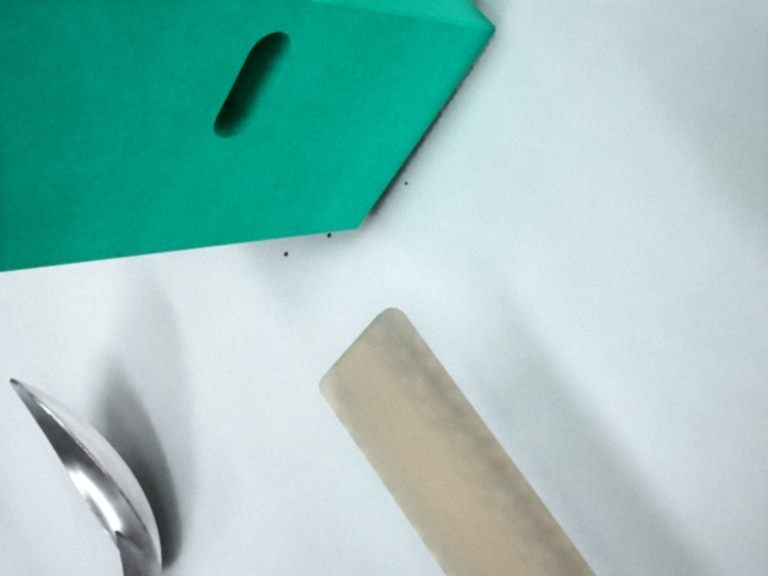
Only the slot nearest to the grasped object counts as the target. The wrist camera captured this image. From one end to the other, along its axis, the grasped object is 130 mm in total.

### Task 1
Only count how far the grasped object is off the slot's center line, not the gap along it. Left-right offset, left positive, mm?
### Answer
7.3 mm
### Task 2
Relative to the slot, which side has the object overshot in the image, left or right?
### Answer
Left
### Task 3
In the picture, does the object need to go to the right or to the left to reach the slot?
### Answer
It needs to go to the right.
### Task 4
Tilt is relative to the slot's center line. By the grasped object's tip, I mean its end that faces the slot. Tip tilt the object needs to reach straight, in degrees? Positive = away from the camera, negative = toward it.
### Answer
+4°
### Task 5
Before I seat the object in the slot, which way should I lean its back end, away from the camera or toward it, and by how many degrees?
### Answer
Toward the camera, by 4 degrees.
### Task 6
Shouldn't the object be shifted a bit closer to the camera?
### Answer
Yes
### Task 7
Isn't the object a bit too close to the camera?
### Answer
No
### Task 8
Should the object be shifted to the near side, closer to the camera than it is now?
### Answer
Yes
